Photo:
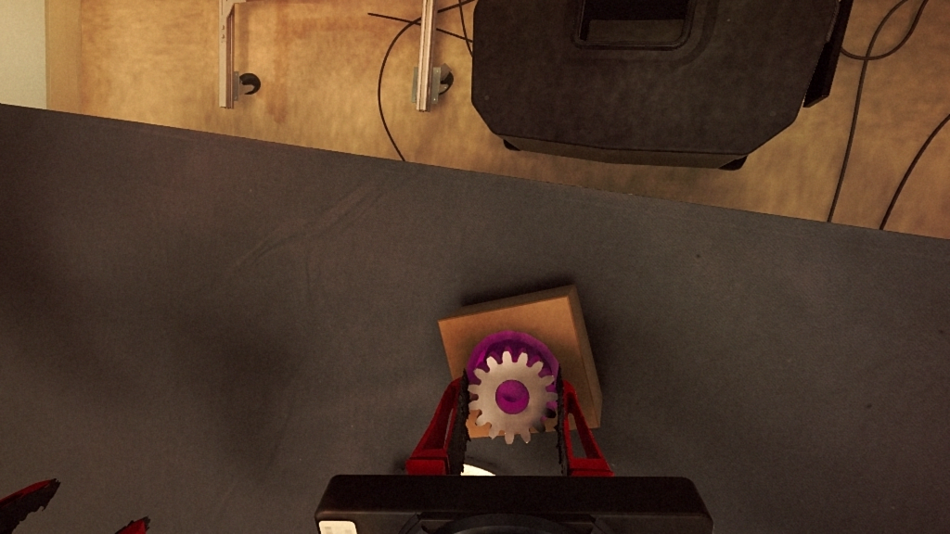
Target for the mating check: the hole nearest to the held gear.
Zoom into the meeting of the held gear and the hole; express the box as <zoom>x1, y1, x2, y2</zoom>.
<zoom>460, 260, 640, 440</zoom>
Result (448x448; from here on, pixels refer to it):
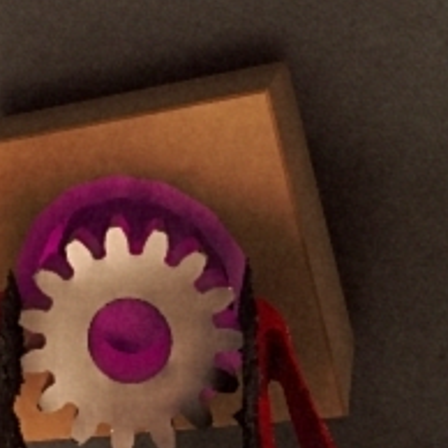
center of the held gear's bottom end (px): x=131, y=316
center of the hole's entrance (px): x=131, y=295
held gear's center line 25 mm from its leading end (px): x=129, y=340
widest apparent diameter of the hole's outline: 206 px
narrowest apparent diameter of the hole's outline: 182 px
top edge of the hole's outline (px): x=132, y=198
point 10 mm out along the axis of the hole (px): x=120, y=313
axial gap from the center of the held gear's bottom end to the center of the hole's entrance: 10.0 mm
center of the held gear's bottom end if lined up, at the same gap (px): x=120, y=313
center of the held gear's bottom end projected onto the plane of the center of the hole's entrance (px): x=142, y=298
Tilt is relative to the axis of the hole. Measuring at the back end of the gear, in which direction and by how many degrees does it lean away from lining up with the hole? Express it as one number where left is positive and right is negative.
-13°
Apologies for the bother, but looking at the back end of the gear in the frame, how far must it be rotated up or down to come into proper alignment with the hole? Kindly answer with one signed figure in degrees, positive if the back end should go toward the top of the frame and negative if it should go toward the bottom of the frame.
-13°
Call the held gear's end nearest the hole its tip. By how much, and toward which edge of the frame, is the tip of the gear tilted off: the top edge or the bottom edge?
13° toward the bottom edge
